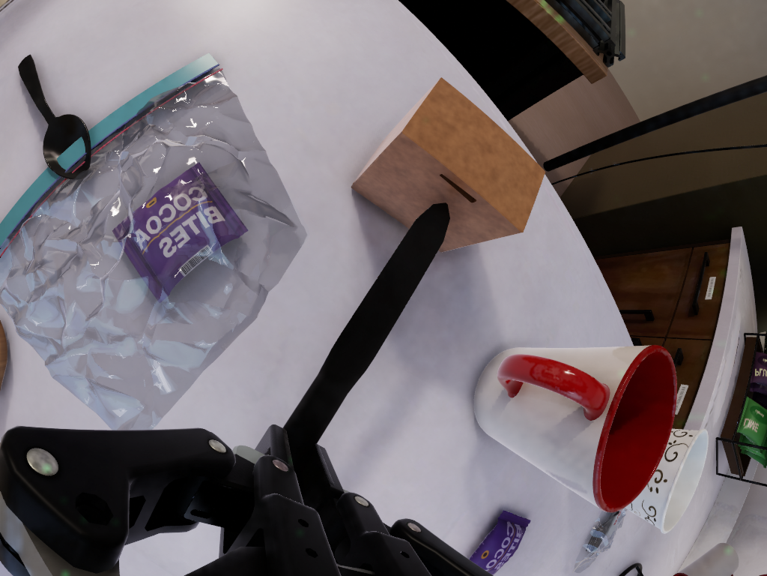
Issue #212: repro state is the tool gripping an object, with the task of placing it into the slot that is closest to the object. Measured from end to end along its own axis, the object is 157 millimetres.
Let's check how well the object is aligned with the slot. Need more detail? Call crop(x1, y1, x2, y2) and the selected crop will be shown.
crop(320, 150, 500, 330)
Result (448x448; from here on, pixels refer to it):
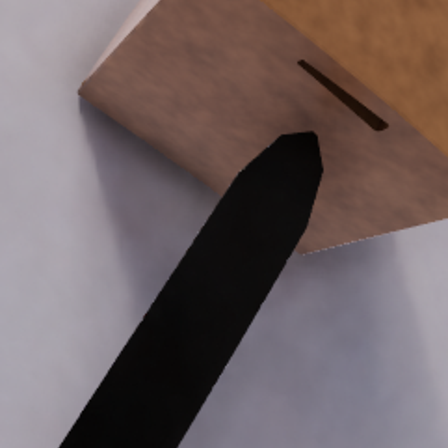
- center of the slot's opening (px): (340, 96)
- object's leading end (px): (314, 133)
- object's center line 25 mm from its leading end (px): (245, 242)
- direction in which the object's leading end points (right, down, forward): [0.53, -0.82, 0.20]
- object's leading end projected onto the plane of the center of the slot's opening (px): (321, 120)

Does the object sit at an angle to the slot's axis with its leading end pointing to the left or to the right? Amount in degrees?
4° right

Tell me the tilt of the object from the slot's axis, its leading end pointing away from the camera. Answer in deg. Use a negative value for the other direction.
-1

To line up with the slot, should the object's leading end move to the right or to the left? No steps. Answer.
right

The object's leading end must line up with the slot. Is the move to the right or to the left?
right

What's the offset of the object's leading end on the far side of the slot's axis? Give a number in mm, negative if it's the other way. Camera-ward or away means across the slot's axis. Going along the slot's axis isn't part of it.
+10

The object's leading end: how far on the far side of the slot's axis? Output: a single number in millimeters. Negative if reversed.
+10
